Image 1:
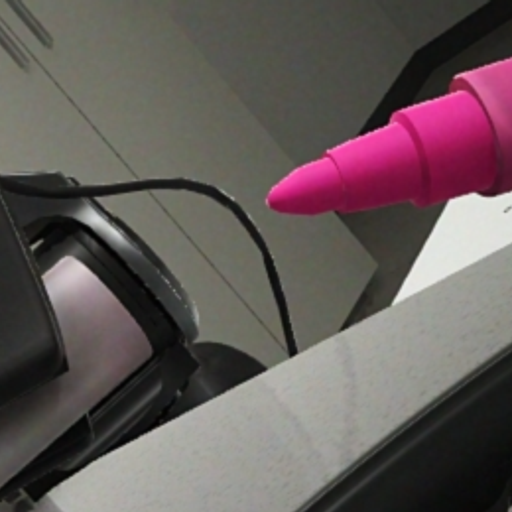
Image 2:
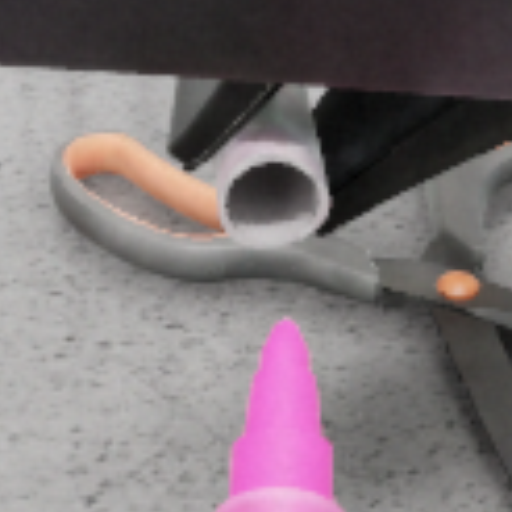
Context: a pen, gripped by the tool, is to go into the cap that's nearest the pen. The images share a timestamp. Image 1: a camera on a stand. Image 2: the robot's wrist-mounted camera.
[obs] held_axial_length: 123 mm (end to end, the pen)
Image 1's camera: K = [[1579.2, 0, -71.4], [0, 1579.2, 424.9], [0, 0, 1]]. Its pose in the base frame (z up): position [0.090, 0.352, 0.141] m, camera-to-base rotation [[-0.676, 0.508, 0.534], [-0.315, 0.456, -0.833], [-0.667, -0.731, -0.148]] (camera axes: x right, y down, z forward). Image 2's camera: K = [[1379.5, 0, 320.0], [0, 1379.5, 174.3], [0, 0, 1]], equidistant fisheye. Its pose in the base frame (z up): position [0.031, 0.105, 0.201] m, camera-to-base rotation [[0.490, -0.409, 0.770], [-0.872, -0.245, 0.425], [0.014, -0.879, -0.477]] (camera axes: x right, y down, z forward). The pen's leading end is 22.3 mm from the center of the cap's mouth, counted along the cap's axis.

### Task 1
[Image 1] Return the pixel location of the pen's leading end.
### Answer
(268, 203)
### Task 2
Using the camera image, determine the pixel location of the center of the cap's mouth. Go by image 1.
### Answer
(108, 307)
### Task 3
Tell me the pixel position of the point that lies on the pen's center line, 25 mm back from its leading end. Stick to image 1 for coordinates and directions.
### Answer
(473, 140)
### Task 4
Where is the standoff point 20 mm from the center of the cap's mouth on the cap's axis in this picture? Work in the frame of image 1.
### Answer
(237, 196)
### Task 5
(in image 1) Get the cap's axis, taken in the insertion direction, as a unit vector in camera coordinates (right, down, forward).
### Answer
[-0.76, 0.65, -0.06]
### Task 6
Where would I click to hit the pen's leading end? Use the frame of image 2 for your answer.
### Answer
(286, 321)
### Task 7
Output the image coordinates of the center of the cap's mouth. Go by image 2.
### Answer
(272, 202)
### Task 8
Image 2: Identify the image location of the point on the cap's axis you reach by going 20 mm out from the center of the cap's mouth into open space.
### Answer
(286, 290)
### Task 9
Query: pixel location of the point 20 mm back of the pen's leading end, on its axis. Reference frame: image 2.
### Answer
(281, 473)
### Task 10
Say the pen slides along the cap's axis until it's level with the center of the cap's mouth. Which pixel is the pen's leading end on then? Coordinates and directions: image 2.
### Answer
(270, 221)
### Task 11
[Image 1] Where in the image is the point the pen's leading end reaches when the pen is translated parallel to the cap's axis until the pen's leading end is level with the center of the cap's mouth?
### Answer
(124, 326)
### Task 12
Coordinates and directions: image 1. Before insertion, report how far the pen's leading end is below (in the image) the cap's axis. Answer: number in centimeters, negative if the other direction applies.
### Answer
+0.29
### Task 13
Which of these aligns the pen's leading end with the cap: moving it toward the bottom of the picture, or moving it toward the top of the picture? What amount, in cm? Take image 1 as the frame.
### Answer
Up, 0.29 cm
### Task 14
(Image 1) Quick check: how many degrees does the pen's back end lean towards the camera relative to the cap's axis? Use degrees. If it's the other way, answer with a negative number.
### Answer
+2
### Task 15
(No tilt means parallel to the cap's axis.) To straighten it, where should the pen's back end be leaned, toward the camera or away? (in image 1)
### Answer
It should be leaned away from the camera.
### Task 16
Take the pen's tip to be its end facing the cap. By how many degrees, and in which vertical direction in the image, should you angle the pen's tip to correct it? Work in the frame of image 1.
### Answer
24° down
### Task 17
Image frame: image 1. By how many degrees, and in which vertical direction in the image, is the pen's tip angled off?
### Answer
24° up
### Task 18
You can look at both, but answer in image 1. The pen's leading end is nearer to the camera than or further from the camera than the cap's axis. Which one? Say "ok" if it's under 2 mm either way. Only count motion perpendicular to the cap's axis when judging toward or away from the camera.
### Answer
ok
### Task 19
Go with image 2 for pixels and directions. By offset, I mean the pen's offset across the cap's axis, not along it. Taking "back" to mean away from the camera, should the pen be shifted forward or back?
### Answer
forward
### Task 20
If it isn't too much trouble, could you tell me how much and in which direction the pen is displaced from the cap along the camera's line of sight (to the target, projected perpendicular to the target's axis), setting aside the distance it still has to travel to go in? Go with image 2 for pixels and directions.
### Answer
2.9 mm away from the camera
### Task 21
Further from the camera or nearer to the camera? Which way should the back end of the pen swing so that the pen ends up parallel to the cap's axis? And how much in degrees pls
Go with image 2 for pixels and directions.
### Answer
Nearer, 22 degrees
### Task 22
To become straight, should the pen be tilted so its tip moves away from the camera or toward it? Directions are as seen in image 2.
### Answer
It should be tilted so its tip moves away from the camera.
